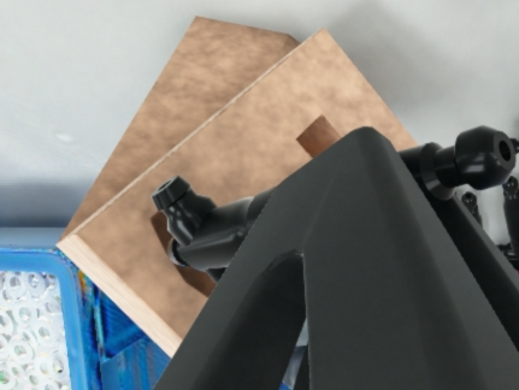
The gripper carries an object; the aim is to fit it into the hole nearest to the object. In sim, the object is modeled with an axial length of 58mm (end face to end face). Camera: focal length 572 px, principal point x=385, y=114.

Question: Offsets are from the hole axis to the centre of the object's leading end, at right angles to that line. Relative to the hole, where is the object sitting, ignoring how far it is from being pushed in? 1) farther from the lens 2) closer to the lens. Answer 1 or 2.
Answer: 2

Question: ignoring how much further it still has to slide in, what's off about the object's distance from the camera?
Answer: it's too close

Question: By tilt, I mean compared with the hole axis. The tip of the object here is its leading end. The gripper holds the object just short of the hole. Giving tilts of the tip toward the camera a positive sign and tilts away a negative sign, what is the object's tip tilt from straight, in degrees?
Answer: +13.8°

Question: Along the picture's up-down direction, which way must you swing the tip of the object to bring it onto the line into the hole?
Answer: Upward

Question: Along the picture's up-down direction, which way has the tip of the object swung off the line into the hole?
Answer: Downward
